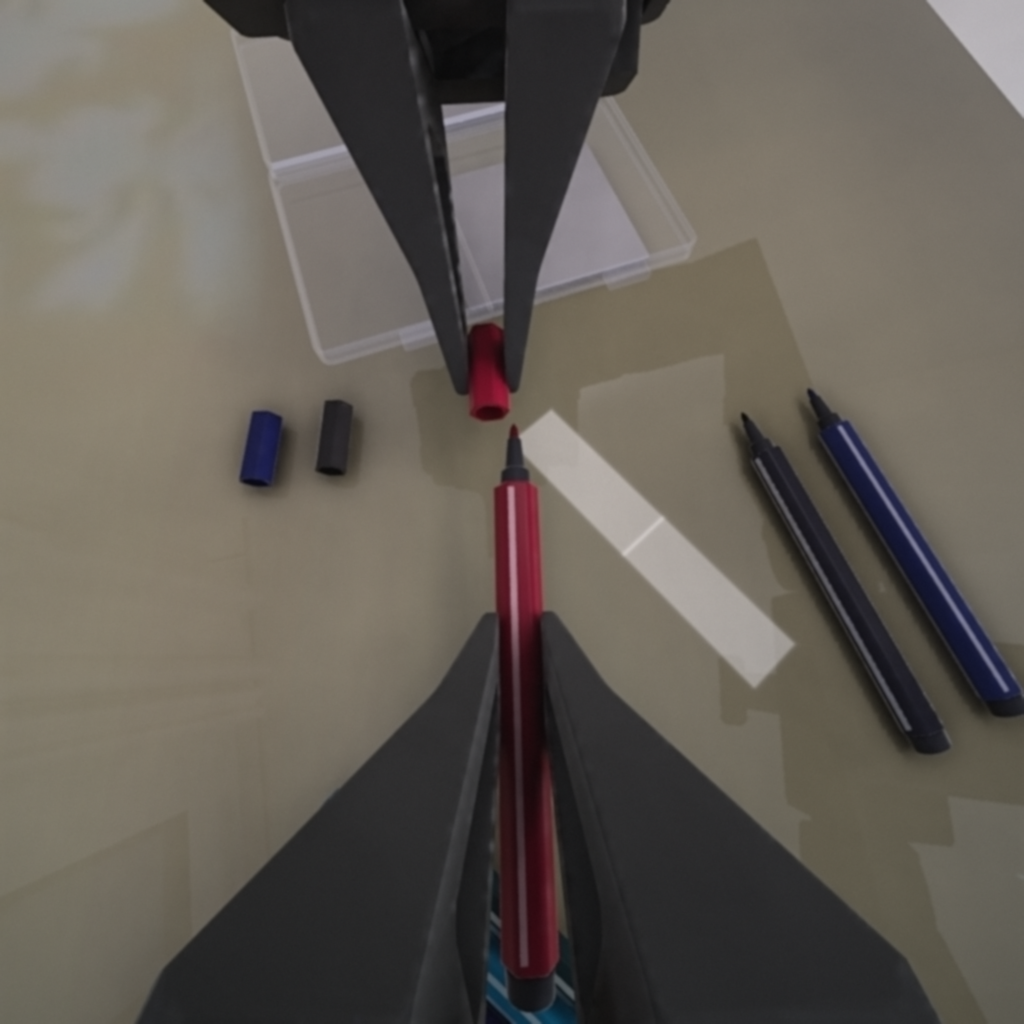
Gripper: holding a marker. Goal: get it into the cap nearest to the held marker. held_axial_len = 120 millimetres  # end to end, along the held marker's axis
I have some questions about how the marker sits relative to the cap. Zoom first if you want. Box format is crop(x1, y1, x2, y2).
crop(390, 370, 620, 600)
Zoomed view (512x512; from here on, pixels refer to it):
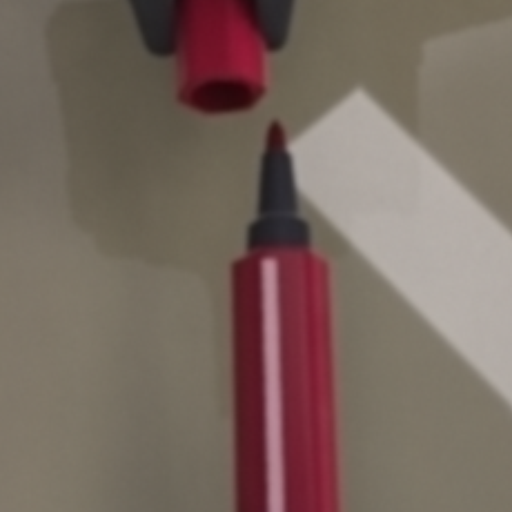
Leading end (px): [275, 119]
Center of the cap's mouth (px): [221, 96]
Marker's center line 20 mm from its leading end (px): [280, 282]
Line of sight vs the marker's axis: 63 degrees
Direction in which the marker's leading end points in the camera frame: [-0.03, -0.96, 0.27]
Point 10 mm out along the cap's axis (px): [224, 169]
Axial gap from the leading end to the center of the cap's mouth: 8 mm
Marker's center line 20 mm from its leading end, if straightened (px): [284, 282]
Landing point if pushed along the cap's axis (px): [272, 60]
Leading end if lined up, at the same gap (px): [224, 151]

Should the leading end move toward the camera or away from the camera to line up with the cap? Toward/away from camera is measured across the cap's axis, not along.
Away

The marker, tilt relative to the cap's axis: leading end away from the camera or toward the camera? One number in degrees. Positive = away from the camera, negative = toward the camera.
0

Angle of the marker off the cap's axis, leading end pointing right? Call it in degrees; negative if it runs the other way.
1

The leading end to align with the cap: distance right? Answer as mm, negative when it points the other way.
-6

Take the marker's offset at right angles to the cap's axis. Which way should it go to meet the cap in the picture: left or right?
Left
